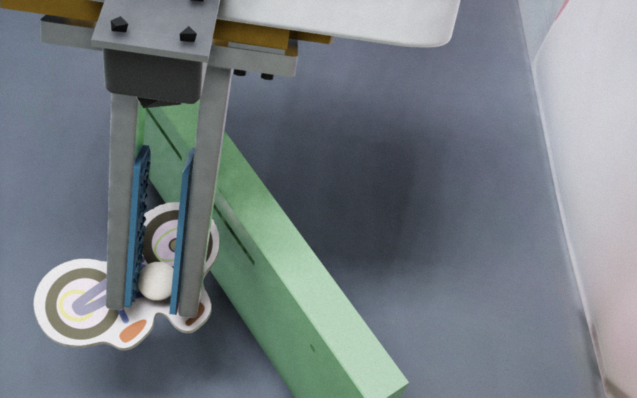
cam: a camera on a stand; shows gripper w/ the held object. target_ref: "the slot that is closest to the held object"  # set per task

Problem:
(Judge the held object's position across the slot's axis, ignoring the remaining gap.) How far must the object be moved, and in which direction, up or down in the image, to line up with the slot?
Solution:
7.1 mm down

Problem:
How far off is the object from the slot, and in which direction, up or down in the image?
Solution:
7.1 mm up

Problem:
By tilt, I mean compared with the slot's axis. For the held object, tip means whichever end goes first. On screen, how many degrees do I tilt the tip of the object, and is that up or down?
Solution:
2°, down

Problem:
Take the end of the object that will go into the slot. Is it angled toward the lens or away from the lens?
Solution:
Toward the lens
